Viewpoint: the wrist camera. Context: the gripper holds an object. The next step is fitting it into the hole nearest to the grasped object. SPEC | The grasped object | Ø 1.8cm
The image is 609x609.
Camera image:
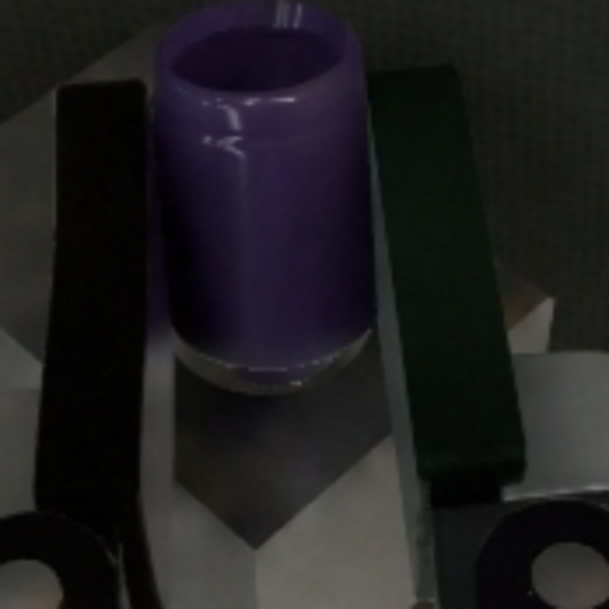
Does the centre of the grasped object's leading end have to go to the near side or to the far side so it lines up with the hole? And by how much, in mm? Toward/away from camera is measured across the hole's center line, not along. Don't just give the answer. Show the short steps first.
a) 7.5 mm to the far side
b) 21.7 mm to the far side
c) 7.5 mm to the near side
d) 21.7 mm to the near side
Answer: Leading end at (278, 352), hole at (267, 308)
Gap along the axis ≈ 3.5 mm
Pushed straight in, it lands at (279, 376)
Its miss has a component of 68.3 px to the near side
Scale that way ≈ 9.16 px/mm
Offset = 68.3 / 9.16 = 7.5 mm
So: a
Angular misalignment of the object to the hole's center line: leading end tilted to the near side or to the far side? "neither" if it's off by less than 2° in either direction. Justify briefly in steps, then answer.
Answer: If it were straight, the object would be seen about 37° from end-on
It's seen about 51° from end-on
Its tail end leans 51 - 37 = 14° to the far side, so its leading end points to the near side
So: near side
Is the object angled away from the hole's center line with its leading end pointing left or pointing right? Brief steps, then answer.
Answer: Leading end at (278, 352)
20 mm back along its center line: (263, 153)
If it were straight, that would be at (272, 195)
The difference has a component of 7.7 px left
At about 12.99 px/mm, that's 7.7 / 12.99 = 0.6 mm
Its tail end leans asin(0.6 / 20) = 2° that way, so its leading end points right
So: right
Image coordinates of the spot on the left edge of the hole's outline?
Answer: (162, 312)
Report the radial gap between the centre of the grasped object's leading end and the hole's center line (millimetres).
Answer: 7.5 mm
